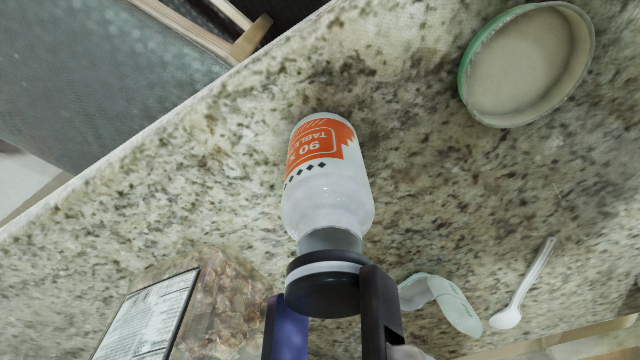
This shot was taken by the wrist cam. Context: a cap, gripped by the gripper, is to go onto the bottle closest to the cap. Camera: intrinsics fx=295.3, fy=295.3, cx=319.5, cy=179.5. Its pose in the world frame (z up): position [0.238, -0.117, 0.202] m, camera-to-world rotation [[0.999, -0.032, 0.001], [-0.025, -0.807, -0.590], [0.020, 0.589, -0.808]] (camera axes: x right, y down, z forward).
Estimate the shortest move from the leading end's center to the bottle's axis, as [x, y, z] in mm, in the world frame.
[0.2, 4.1, 0.0]
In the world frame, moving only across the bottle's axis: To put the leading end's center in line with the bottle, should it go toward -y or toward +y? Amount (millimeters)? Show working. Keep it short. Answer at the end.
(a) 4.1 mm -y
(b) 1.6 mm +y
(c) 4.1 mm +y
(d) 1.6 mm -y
Move to the right ≈ 0.3 mm, along [1.00, 0.03, 0.00]
Move away from the viewer ≈ -4.1 mm, along [0.03, -1.00, 0.00]
y: 0.3 × 0.03 + -4.1 × -1.0 = 4.1 mm
Answer: c
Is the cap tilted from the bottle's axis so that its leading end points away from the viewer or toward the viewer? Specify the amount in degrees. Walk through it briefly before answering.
Leading end at (330, 271)
10 mm back along its center line: (331, 293)
If it were straight, that would be at (331, 291)
The difference has a component of 2.3 px away from the viewer
At about 1.36 px/mm, that's 2.3 / 1.36 = 1.7 mm
Its back end leans asin(1.7 / 10) = 10° that way, so its leading end points toward the viewer
Answer: 10 degrees toward
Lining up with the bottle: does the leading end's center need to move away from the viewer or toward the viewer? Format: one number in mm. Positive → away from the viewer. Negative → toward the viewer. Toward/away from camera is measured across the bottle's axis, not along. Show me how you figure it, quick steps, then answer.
Leading end at (330, 271), bottle at (329, 249)
Gap along the axis ≈ 9.5 mm
Pushed straight on, it lands at (329, 255)
Its miss has a component of 5.7 px away from the viewer
Scale that way ≈ 1.4 px/mm
Offset = 5.7 / 1.4 = 4.1 mm
Answer: -4.1
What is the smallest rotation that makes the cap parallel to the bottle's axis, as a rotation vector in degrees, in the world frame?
[-10, 1, 0]
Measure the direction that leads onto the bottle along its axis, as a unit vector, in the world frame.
[0.00, 0.00, -1.00]
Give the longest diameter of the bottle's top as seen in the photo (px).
67
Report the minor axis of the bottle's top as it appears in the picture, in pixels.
45
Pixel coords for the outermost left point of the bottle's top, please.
(296, 251)
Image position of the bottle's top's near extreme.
(328, 225)
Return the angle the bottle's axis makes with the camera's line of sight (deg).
49
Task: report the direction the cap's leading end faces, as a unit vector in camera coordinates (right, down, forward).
[-0.02, -0.72, 0.69]
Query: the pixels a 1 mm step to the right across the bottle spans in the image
2.1
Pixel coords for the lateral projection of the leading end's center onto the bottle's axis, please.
(330, 265)
